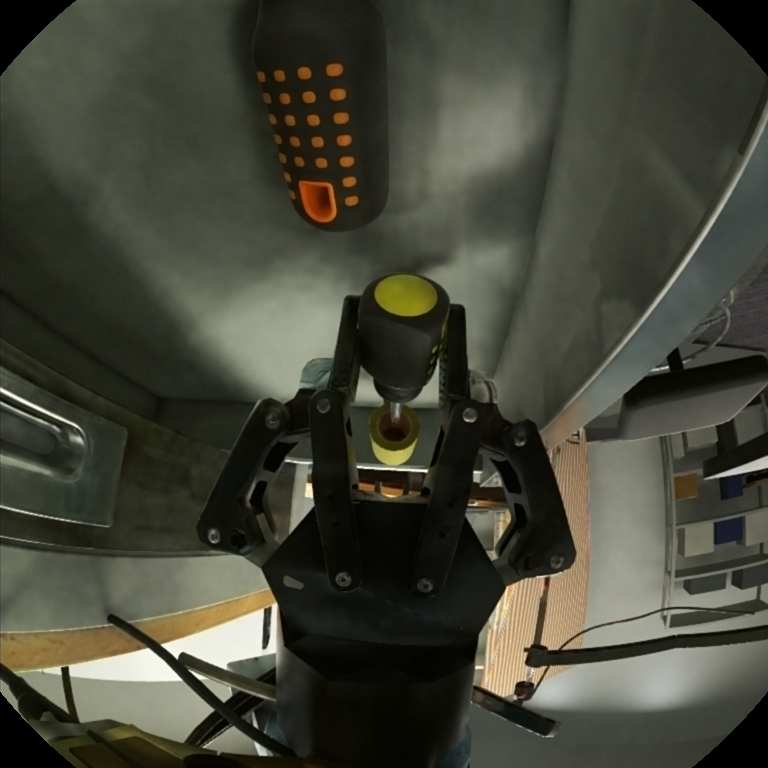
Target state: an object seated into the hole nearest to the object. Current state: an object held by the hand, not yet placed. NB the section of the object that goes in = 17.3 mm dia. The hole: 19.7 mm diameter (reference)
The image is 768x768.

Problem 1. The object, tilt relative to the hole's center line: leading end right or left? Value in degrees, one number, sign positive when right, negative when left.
0
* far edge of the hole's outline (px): [395, 411]
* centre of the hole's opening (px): [394, 426]
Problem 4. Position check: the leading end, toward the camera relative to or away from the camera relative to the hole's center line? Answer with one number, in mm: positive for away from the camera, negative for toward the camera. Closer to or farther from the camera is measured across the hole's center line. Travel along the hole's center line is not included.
-0.5
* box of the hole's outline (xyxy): [378, 411, 410, 441]
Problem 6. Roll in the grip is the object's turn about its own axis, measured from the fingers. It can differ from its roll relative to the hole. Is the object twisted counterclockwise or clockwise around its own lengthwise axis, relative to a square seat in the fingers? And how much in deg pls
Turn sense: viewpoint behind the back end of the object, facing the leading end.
clockwise, 5 degrees
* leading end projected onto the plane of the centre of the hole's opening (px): [394, 426]
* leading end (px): [395, 420]
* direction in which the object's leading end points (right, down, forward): [-0.01, 0.53, 0.85]
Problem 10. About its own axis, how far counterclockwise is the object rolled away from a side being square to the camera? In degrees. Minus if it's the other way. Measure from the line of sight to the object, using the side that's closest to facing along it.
-4
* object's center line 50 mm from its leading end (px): [399, 373]
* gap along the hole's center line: 13.2 mm
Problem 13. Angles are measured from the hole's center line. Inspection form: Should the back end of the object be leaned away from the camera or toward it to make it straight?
The back end should be leaned 10° toward the camera.
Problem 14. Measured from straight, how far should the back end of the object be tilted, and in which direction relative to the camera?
10°, toward the camera
